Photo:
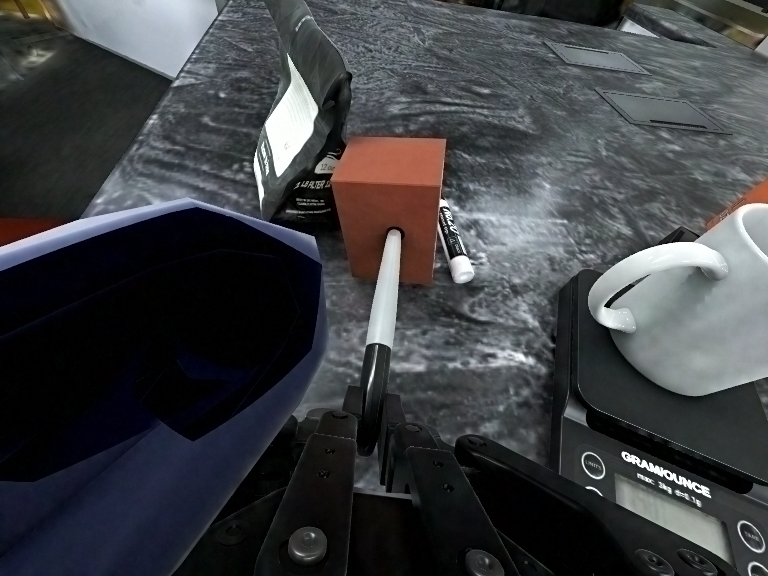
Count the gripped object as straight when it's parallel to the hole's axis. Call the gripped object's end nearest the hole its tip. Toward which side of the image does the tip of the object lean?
Left

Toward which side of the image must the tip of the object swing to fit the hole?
Right

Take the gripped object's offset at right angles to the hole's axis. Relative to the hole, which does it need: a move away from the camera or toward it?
away
